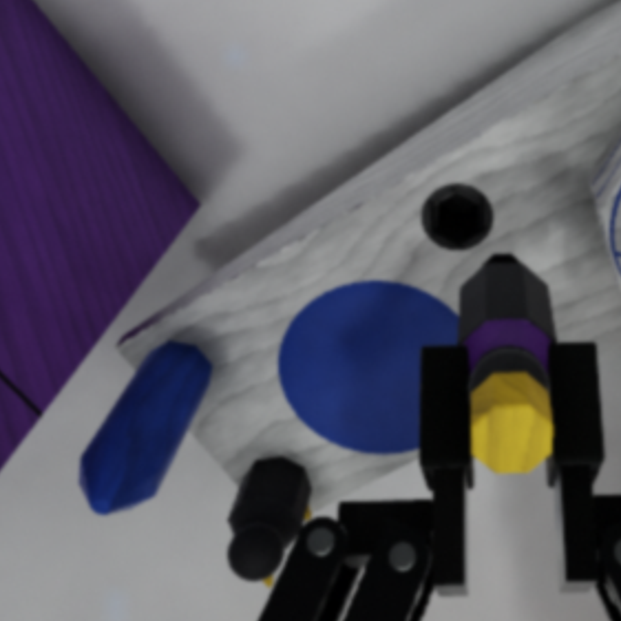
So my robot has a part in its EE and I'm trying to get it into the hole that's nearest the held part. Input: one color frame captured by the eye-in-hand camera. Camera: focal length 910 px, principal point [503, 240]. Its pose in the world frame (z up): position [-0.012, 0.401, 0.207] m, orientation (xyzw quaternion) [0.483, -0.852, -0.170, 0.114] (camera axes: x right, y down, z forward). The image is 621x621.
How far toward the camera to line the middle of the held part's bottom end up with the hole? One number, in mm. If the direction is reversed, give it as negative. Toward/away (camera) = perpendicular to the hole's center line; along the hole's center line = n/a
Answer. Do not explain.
+1.2
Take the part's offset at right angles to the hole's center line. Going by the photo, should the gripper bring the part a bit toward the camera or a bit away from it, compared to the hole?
A bit toward the camera, 1.2 mm.
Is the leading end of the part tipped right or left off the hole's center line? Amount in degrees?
0°
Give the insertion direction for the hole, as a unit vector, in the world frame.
[0.00, 0.00, -1.00]
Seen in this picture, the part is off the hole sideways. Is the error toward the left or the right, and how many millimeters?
Toward the right, 8.1 mm
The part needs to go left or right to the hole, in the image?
Left
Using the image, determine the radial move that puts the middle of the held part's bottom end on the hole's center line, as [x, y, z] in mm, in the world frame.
[5.2, 6.4, 0.0]
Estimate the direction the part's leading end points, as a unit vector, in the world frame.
[-0.02, 0.00, -1.00]
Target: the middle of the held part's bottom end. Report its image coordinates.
[502, 267]
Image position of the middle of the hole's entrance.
[457, 217]
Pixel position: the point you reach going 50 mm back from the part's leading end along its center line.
[511, 433]
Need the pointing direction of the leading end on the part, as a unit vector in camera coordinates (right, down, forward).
[-0.02, -0.38, 0.92]
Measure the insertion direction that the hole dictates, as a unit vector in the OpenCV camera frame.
[-0.03, -0.40, 0.92]
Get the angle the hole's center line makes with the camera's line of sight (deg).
22°
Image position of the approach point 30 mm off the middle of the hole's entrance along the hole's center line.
[454, 286]
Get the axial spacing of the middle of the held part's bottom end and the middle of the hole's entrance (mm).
20.4 mm
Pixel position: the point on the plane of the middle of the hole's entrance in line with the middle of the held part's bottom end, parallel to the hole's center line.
[499, 222]
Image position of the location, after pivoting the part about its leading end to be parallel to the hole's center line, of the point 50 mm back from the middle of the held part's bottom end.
[513, 438]
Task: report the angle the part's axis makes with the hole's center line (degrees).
1°
